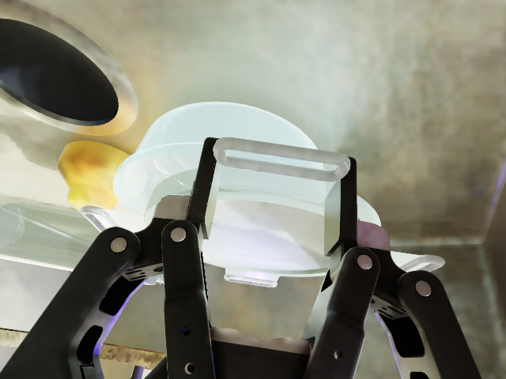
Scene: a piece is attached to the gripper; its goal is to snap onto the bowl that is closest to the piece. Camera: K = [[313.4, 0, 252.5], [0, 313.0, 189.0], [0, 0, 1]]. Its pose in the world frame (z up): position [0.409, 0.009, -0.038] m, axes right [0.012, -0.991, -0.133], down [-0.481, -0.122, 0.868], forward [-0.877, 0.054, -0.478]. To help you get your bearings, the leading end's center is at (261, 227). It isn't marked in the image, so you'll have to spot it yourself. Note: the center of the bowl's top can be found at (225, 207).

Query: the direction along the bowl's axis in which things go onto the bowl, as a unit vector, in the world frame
[0.00, 0.00, -1.00]
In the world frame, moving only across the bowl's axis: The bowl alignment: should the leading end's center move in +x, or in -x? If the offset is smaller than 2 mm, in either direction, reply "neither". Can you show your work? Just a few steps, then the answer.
Move right ≈ -26.1 mm, along [-0.08, -1.00, 0.00]
Move away from the camera ≈ -5.0 mm, along [-1.00, 0.08, 0.00]
x: -26.1 × -0.08 + -5.0 × -1.0 = 7.1 mm
Final answer: +x
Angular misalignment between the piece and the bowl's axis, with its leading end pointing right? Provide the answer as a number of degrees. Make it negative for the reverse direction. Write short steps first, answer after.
Leading end at (261, 227)
10 mm back along its center line: (259, 240)
If it were straight, that would be at (259, 240)
The difference has a component of 0.1 px right
At about 1.5 px/mm, that's 0.1 / 1.5 = 0.1 mm
Its rear end leans asin(0.1 / 10) = 1° that way, so its leading end points left
Final answer: -1
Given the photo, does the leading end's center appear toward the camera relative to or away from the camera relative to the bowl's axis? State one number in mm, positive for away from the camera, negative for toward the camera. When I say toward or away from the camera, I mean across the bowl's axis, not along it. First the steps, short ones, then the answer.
Leading end at (261, 227), bowl at (225, 207)
Gap along the axis ≈ 8.0 mm
Pushed straight on, it lands at (262, 216)
Its miss has a component of 3.0 px away from the camera
Scale that way ≈ 0.6 px/mm
Offset = 3.0 / 0.6 = 5.0 mm
Final answer: +5.0
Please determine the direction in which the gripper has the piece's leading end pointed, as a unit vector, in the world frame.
[0.00, 0.00, -1.00]
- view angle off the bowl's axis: 66 degrees
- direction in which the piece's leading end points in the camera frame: [0.13, -0.87, 0.48]
